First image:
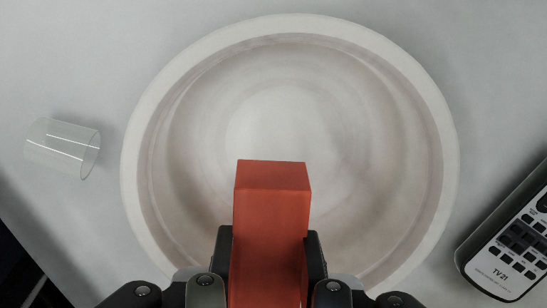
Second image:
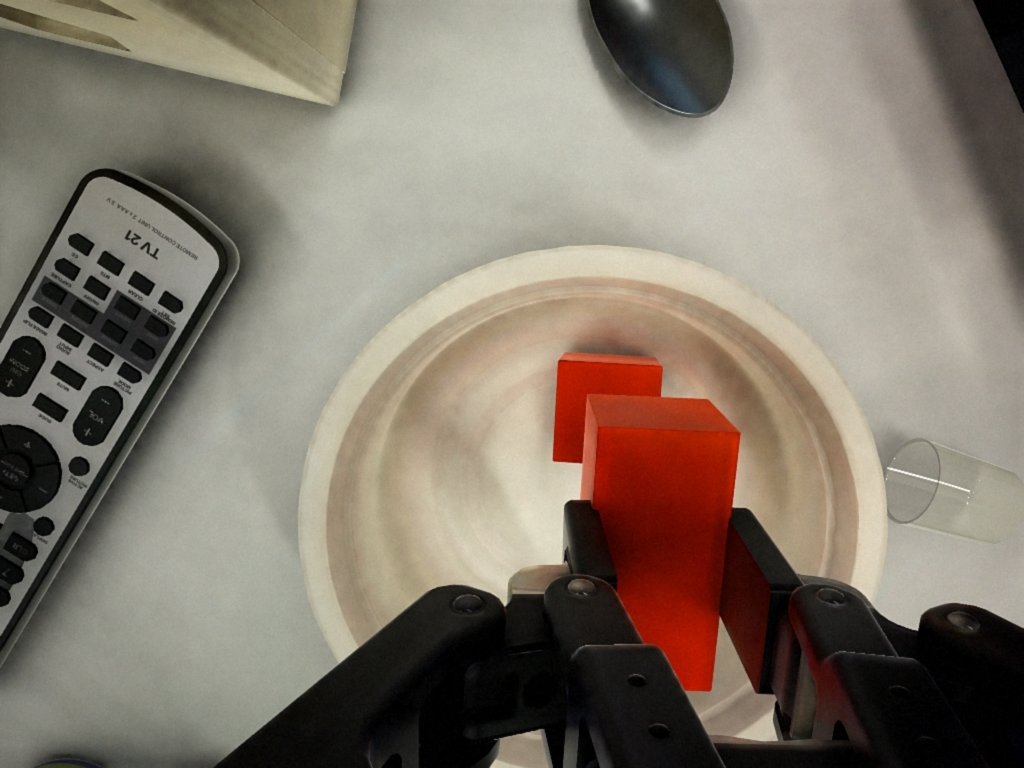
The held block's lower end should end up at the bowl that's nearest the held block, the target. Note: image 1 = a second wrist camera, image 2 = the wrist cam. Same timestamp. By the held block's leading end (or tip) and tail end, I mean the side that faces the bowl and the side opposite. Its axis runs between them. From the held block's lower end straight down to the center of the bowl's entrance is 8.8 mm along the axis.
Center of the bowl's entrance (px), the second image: (588, 544)
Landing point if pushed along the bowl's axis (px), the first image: (266, 212)
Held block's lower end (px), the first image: (267, 221)
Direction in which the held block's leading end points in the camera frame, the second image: [0.01, -0.22, 0.98]
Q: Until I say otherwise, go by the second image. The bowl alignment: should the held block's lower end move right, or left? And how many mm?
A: Left, 14.0 mm
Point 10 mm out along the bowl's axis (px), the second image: (591, 560)
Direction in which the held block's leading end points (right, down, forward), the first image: [-0.02, -0.37, 0.93]
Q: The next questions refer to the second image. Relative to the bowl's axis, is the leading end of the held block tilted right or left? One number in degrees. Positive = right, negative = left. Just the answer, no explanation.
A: -1
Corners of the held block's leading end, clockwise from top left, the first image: (237, 158), (305, 161), (294, 278), (232, 276)
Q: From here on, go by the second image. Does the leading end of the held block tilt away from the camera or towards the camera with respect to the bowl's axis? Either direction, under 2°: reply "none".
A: none
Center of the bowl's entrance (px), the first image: (292, 188)
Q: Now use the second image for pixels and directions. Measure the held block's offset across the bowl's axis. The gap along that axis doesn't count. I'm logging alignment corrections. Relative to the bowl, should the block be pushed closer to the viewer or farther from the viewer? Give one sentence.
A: It should be pushed farther from the viewer.
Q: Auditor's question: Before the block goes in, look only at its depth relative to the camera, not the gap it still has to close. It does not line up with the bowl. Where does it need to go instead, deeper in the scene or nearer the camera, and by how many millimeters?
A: Deeper in the scene, 8.9 mm
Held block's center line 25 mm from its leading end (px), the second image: (654, 557)
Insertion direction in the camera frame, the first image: [-0.04, -0.38, 0.92]
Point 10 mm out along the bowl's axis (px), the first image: (293, 198)
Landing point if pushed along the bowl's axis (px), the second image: (633, 501)
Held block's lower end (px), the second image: (637, 513)
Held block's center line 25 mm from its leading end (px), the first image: (268, 252)
